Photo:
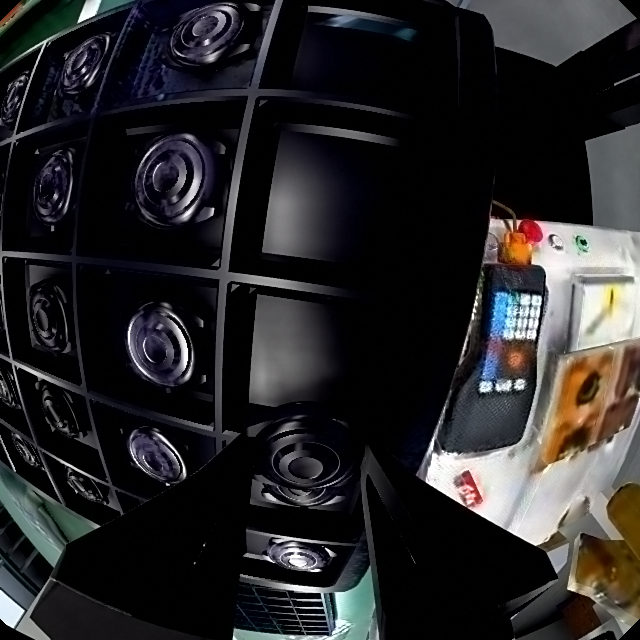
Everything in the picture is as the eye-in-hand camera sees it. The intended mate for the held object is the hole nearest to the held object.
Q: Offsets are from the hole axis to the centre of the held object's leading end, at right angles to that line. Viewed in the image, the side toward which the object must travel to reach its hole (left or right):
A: Right
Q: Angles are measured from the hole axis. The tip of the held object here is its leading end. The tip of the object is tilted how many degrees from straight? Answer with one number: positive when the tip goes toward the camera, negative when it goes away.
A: +8°
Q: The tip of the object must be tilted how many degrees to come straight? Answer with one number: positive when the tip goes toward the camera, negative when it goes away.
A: -8°
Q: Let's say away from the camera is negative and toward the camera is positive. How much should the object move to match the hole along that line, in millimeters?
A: +21.6 mm
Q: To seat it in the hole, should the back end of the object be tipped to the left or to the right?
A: left
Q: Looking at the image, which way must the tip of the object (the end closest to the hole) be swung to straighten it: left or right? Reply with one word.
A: right
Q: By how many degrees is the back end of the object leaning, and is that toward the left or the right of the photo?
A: 4°, toward the right.
